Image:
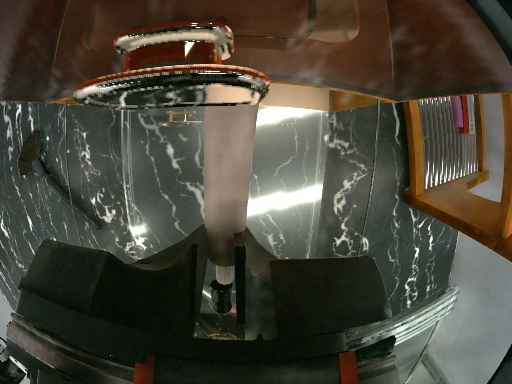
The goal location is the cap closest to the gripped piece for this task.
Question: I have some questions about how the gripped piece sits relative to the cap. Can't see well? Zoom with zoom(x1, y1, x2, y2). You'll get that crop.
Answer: zoom(180, 230, 280, 330)
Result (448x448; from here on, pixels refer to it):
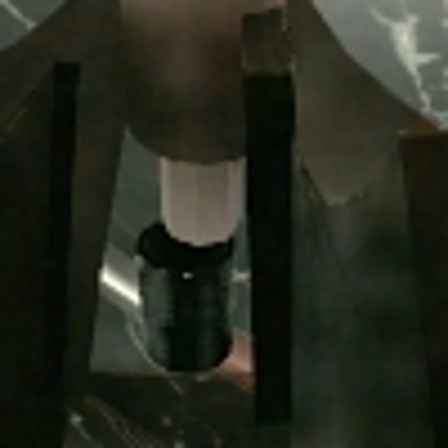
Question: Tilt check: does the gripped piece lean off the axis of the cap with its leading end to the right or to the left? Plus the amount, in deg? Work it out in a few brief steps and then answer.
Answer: Leading end at (200, 218)
30 mm back along its center line: (201, 80)
If it were straight, that would be at (201, 61)
The difference has a component of 0.6 px to the left
At about 6.55 px/mm, that's 0.6 / 6.55 = 0.1 mm
Its back end leans asin(0.1 / 30) = 0° that way
Answer: 0 degrees
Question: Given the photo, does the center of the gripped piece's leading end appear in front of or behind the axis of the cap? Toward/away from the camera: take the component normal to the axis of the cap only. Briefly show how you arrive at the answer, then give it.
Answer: Leading end at (200, 218), cap at (185, 243)
Gap along the axis ≈ 8.0 mm
Pushed straight in, it lands at (201, 254)
Its miss has a component of 10.9 px toward the viewer
Scale that way ≈ 3.43 px/mm
Offset = 10.9 / 3.43 = 3.2 mm
Answer: In front
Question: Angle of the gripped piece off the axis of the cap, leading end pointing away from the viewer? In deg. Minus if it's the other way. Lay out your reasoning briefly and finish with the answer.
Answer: If it were straight, the gripped piece would be seen about 54° from end-on
It's seen about 44° from end-on
Its back end leans 54 - 44 = 10° toward the viewer, so its leading end points away from the viewer
Answer: 10
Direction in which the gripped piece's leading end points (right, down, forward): [-0.08, 0.91, 0.40]
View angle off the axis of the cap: 53 degrees
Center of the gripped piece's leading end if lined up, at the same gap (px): (185, 207)
